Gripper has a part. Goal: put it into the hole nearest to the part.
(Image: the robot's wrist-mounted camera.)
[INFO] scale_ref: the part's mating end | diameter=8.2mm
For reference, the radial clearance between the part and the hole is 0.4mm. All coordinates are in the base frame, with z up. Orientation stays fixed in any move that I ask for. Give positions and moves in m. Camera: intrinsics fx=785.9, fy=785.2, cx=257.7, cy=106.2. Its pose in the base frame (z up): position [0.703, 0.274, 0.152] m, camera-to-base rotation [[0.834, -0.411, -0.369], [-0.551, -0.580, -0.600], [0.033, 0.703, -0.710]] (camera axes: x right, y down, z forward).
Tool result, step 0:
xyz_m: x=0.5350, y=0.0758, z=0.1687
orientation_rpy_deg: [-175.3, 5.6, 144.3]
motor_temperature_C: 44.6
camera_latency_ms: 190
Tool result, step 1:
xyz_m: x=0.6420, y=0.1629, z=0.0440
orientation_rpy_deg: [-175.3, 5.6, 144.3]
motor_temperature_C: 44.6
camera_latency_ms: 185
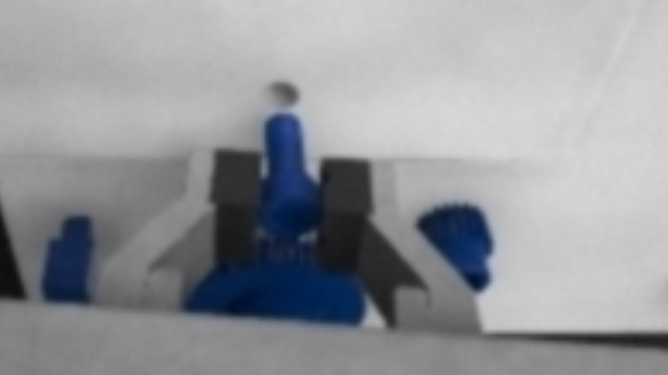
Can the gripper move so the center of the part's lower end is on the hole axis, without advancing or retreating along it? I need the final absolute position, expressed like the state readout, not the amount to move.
x=0.6418, y=0.1633, z=0.0440
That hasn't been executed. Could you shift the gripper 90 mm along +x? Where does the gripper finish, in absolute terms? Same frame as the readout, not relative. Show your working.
Now at x=0.6420, y=0.1629, z=0.0440
Move by x=0.0900, y=0.0000, z=0.0000
x: 0.6420 + 0.0900 = 0.7320
y: 0.1629 + 0.0000 = 0.1629
z: 0.0440 + 0.0000 = 0.0440
Answer: x=0.7320, y=0.1629, z=0.0440
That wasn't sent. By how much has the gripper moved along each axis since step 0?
x=0.1070, y=0.0871, z=-0.1247
